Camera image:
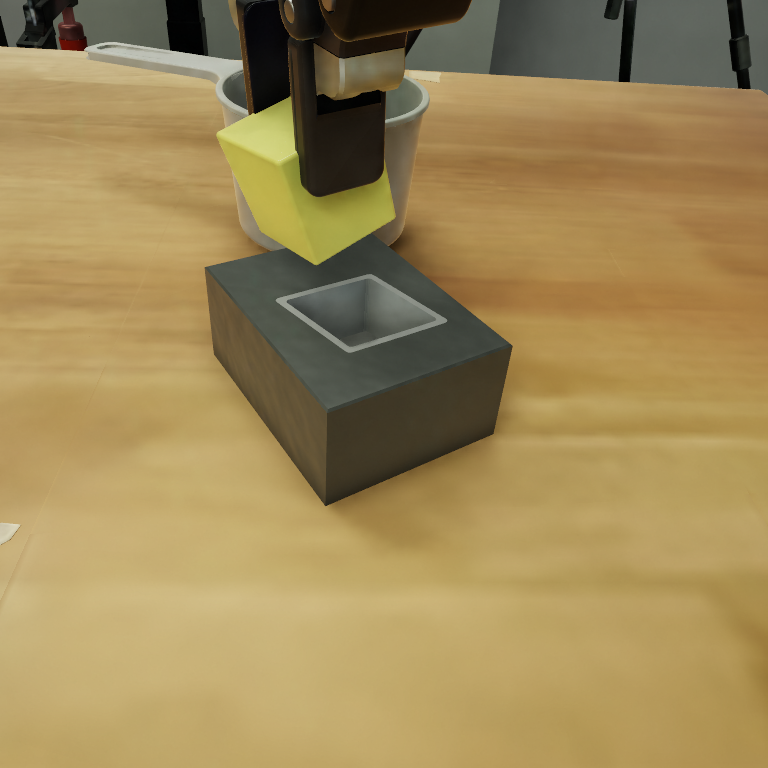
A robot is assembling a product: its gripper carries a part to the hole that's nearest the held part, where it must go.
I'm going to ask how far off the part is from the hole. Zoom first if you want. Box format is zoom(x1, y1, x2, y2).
zoom(180, 130, 540, 490)
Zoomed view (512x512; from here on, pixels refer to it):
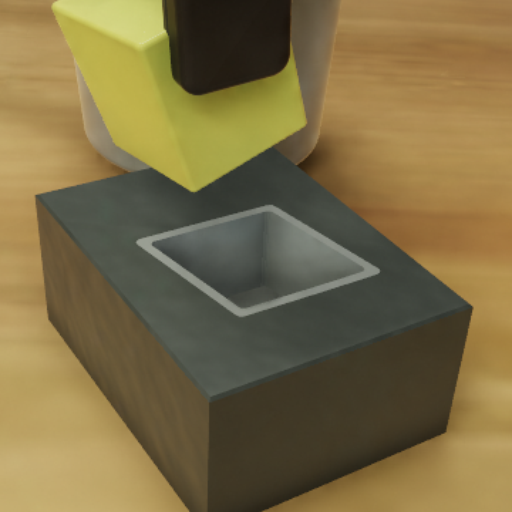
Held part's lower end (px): (209, 135)
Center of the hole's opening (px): (257, 256)
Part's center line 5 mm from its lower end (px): (202, 116)
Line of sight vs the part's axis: 54°
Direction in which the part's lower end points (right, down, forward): [0.21, 0.62, 0.76]
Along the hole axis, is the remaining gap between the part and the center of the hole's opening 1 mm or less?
No
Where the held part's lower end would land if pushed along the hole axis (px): (208, 219)
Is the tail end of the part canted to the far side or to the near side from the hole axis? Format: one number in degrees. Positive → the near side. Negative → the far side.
11
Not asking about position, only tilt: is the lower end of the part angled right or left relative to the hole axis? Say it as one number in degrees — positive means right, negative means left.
16
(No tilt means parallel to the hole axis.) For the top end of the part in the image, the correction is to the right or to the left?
right
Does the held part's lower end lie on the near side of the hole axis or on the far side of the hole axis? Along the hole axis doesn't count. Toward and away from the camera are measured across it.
Far side
